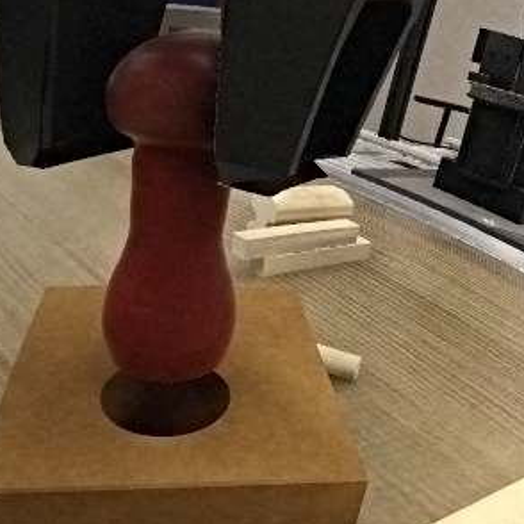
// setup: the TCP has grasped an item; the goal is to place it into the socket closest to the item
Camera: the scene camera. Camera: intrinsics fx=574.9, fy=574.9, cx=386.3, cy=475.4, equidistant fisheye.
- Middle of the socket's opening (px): (165, 394)
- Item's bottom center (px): (167, 349)
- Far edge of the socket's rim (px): (165, 358)
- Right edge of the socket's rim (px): (230, 393)
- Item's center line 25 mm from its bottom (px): (176, 224)
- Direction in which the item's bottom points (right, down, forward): [-0.26, 0.72, 0.64]
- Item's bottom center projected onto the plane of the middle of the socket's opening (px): (166, 388)
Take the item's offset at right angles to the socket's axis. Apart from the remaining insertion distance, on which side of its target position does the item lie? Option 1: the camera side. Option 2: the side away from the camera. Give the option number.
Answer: 2
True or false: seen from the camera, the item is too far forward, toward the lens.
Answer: False
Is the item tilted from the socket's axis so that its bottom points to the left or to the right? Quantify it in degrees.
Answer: 1° left
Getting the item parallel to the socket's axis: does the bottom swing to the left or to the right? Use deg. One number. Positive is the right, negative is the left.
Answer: 1
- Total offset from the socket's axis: 1.9 mm
